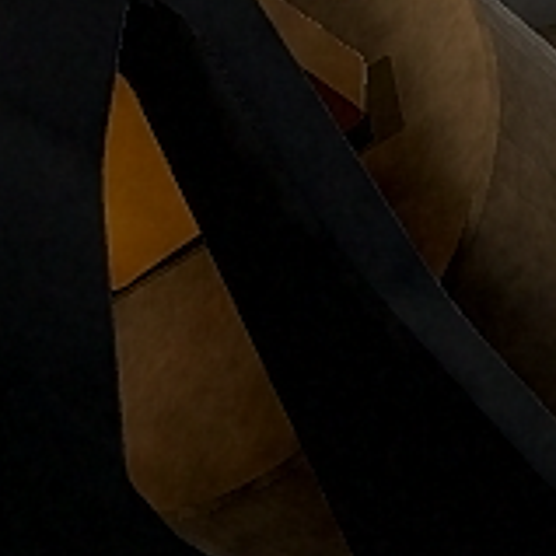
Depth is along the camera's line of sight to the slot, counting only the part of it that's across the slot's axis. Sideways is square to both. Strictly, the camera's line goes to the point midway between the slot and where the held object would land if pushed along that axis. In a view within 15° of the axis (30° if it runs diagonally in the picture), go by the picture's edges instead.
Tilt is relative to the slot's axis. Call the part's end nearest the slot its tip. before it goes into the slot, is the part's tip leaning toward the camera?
yes
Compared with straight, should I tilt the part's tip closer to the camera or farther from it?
Farther from the camera.
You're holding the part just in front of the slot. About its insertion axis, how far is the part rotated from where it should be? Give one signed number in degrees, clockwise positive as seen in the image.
+4°
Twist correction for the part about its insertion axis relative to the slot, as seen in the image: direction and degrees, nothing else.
counterclockwise 4°
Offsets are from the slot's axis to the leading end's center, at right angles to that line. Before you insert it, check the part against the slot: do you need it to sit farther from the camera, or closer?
Farther
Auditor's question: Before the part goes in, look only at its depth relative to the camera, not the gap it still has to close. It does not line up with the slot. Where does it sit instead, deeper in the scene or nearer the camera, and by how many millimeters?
Nearer the camera, 4.3 mm
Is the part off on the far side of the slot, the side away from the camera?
No
